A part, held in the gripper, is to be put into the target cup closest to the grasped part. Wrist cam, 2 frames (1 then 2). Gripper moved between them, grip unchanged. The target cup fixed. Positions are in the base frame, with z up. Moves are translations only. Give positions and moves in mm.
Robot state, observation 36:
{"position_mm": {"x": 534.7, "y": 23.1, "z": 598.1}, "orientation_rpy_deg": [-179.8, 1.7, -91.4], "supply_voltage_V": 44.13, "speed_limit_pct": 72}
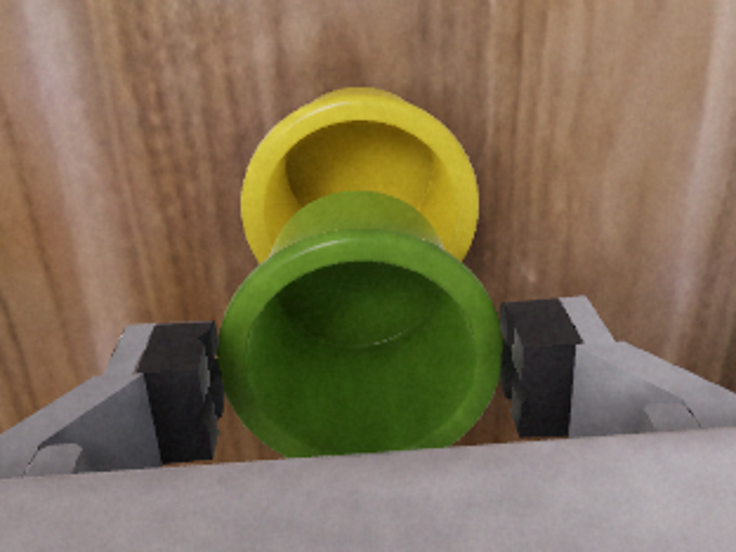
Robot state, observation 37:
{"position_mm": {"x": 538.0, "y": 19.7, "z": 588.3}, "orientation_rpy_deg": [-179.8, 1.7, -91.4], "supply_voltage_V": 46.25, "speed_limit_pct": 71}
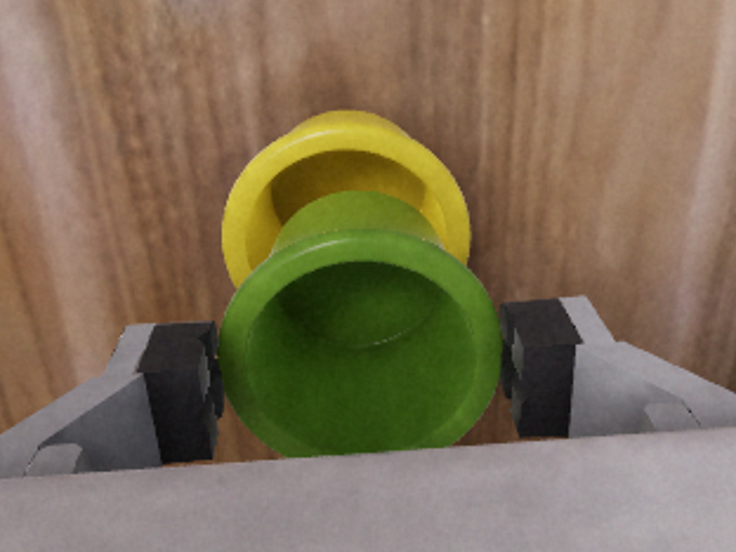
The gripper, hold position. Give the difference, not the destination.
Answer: {"x": 0.0, "y": 0.0, "z": 0.0}
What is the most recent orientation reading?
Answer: [-179.8, 1.7, -91.4]
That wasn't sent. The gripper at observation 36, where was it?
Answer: {"x": 534.7, "y": 23.1, "z": 598.1}
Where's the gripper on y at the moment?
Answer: 19.7 mm
